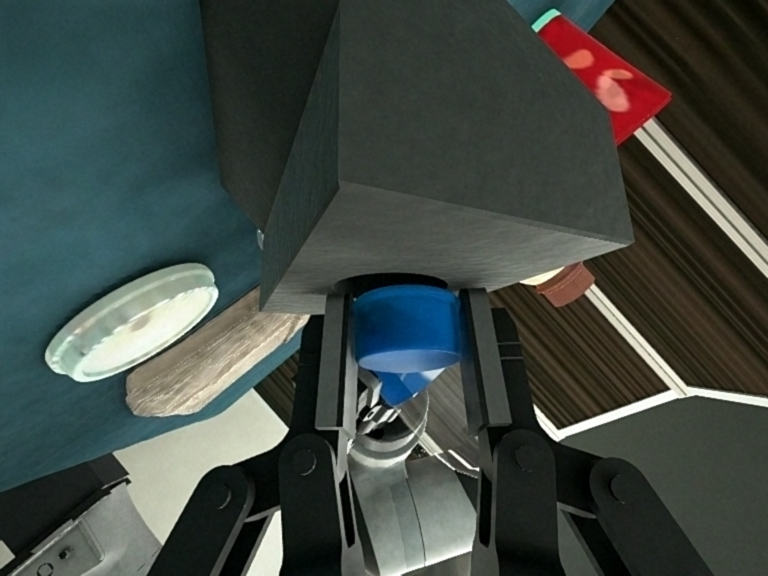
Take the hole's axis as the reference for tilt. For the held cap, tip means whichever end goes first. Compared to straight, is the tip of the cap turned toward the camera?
No
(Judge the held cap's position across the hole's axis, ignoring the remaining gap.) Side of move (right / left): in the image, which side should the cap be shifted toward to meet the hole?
Left
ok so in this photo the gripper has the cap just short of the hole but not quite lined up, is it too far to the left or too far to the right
too far to the right
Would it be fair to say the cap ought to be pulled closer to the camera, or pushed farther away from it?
pulled
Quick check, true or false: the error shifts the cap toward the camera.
False
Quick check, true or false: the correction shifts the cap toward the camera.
True
